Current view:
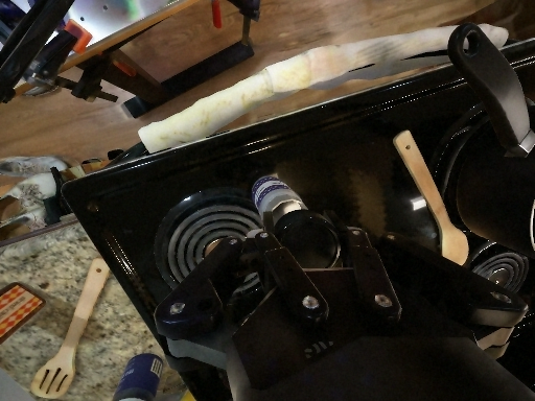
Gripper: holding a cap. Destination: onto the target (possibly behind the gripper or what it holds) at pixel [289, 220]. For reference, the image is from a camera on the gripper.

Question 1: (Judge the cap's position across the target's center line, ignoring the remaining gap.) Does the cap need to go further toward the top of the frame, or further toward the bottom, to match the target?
Further toward the top

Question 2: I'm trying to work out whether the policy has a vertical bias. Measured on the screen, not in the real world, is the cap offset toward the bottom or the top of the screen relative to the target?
Bottom

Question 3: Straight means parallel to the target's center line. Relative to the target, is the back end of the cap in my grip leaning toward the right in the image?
No
